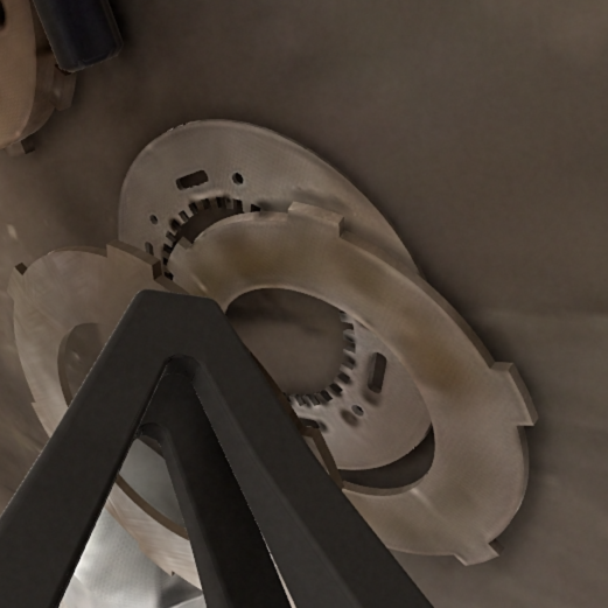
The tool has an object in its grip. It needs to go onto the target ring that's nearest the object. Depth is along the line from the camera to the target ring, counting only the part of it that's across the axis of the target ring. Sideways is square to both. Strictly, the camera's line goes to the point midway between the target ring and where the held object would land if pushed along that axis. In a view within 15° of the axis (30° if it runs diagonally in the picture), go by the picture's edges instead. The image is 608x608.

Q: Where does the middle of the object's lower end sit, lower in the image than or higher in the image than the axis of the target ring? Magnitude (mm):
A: Higher, 20.0 mm

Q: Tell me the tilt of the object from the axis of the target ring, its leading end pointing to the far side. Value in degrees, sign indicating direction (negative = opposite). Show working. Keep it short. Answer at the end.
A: If it were straight, the object would be seen about 66° from end-on
It's seen about 63° from end-on
Its back end leans 66 - 63 = 3° to the near side, so its leading end points to the far side
=> 3

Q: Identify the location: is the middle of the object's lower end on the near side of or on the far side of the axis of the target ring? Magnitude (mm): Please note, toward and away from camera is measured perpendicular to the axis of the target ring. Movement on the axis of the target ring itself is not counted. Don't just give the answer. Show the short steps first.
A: Leading end at (151,430), target ring at (311,394)
Gap along the axis ≈ 34.8 mm
Pushed straight on, it lands at (242,350)
Its miss has a component of 19.3 px to the far side
Scale that way ≈ 2.25 px/mm
Offset = 19.3 / 2.25 = 8.6 mm
=> Far side, 8.6 mm
